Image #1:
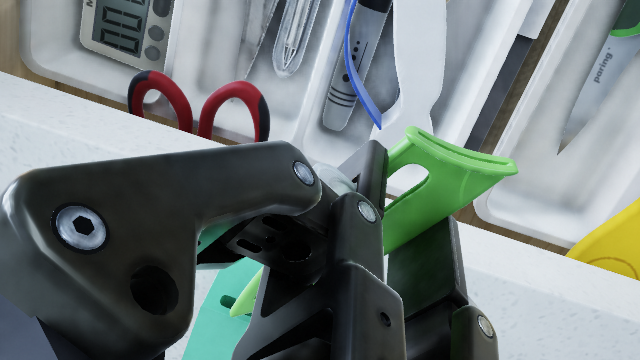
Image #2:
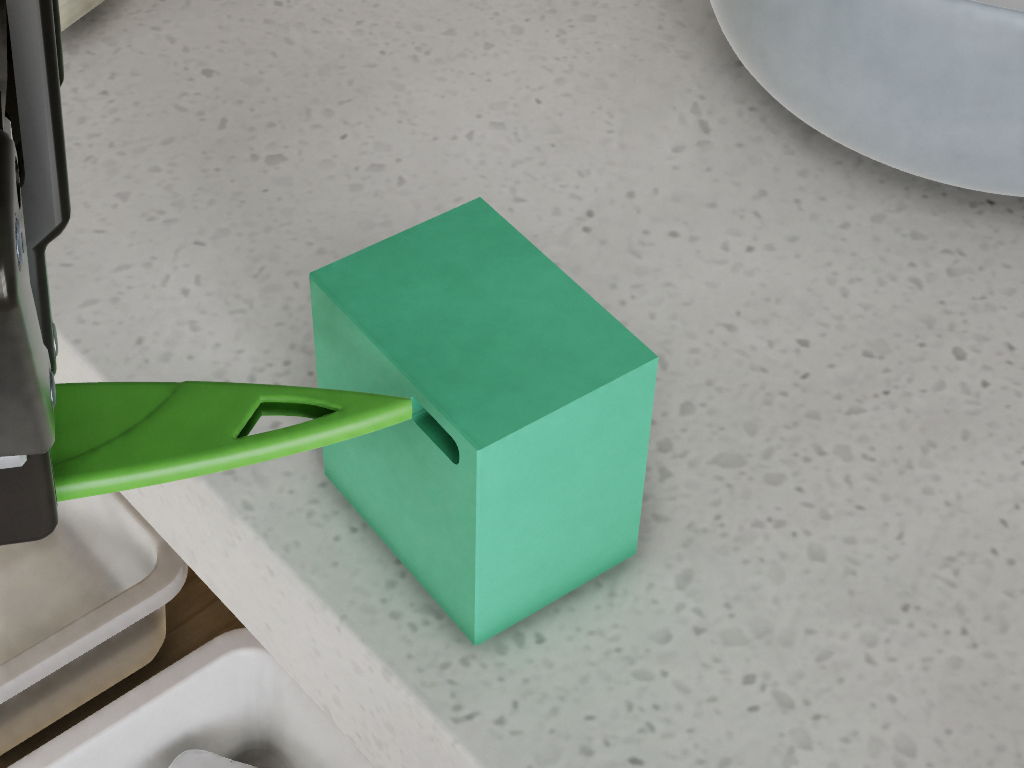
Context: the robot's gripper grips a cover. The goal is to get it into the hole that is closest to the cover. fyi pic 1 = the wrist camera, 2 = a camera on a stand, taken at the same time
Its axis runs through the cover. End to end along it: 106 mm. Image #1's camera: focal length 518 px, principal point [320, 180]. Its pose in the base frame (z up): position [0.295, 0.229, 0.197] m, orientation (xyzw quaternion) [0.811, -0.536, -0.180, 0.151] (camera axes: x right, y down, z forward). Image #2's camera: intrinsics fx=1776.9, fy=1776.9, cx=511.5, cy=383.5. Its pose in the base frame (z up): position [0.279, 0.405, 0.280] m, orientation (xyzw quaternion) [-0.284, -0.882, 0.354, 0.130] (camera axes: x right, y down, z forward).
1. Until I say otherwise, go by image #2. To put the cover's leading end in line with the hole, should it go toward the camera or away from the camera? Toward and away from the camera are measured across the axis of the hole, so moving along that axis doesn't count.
Away
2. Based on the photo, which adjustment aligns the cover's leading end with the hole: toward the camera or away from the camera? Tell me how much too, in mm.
9.3 mm away
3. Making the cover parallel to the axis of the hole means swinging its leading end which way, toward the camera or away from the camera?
Away
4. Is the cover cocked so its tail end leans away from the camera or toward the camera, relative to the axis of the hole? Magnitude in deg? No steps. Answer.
16° away
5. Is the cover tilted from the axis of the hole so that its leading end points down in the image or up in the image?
Down
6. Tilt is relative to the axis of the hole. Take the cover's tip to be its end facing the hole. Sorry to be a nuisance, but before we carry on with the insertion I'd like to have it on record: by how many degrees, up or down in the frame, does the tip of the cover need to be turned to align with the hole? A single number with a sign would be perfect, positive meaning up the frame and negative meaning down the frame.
+22°
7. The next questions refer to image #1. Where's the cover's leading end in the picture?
[232, 312]
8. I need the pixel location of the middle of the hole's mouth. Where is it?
[240, 306]
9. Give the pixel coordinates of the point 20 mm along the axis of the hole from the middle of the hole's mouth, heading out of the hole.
[256, 266]
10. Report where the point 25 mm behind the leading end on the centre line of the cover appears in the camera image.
[283, 280]
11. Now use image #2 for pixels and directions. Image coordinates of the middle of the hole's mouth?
[433, 430]
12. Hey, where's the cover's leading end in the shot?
[411, 408]
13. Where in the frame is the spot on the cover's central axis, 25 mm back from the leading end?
[263, 419]
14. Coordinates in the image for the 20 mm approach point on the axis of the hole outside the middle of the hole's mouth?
[337, 479]
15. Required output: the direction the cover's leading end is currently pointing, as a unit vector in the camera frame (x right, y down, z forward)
[0.99, -0.07, 0.15]
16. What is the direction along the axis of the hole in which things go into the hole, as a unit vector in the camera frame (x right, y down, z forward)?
[0.81, -0.41, 0.43]
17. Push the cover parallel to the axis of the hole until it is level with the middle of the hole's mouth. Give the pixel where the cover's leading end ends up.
[439, 394]
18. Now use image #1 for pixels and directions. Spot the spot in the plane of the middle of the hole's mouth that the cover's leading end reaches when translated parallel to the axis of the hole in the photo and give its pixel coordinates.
[227, 324]
